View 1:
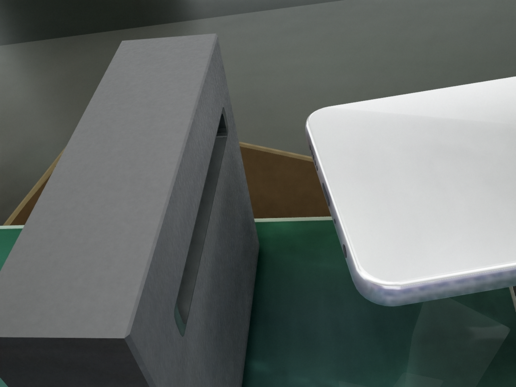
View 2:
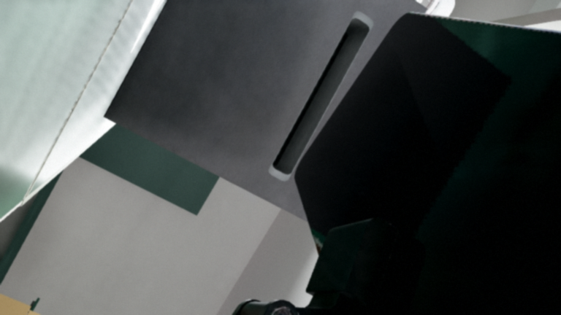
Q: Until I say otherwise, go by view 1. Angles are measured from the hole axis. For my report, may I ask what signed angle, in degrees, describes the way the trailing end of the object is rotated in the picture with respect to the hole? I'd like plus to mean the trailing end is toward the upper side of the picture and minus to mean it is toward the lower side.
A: +8°
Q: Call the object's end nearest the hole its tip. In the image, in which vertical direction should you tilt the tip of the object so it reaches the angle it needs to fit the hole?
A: Up
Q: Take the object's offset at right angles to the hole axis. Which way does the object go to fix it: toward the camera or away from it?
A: Away from the camera, 1.7 mm.
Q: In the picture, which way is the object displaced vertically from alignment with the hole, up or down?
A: Up
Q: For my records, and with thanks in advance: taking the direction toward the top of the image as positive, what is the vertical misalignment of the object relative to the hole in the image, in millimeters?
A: +1.3 mm
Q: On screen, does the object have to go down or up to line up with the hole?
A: Down
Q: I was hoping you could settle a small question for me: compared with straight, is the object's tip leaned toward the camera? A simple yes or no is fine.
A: Yes
